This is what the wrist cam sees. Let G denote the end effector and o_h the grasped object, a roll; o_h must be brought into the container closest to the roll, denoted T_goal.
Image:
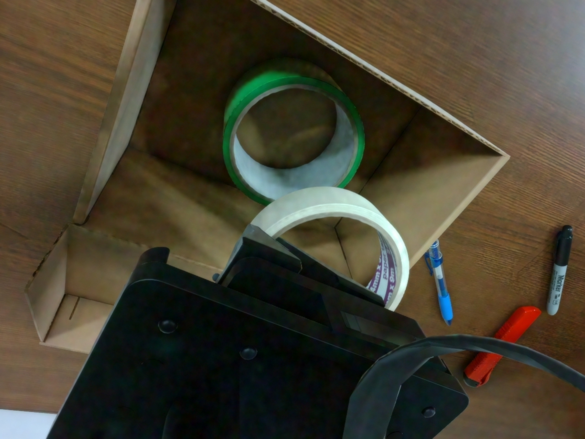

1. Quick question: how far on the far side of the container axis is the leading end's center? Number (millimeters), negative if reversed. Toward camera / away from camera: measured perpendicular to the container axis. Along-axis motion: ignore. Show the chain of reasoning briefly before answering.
Leading end at [315, 260], container at [297, 189]
Gap along the axis ≈ 8.3 mm
Pushed straight in, it lands at [313, 251]
Its miss has a component of 63.3 px further from the camera
Scale that way ≈ 1.45 px/mm
Offset = 63.3 / 1.45 = 43.7 mm
Answer: 43.7

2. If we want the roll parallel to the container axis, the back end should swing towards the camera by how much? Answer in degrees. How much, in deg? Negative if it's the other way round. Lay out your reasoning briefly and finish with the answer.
Leading end at [315, 260]
10 mm back along its center line: [319, 269]
If it were straight, that would be at [319, 272]
The difference has a component of 2.1 px nearer to the camera
At about 1.33 px/mm, that's 2.1 / 1.33 = 1.6 mm
Its back end leans asin(1.6 / 10) = 9° that way, so its leading end points further from the camera
Answer: -9

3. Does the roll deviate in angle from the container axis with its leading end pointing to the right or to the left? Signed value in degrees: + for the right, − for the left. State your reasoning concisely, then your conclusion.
Leading end at [315, 260]
10 mm back along its center line: [319, 269]
If it were straight, that would be at [319, 272]
The difference has a component of 1.3 px to the right
At about 1.83 px/mm, that's 1.3 / 1.83 = 0.7 mm
Its back end leans asin(0.7 / 10) = 4° that way, so its leading end points to the left
Answer: -4
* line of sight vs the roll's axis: 33 degrees
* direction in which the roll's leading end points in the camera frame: [-0.15, -0.42, 0.90]
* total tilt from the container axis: 10 degrees
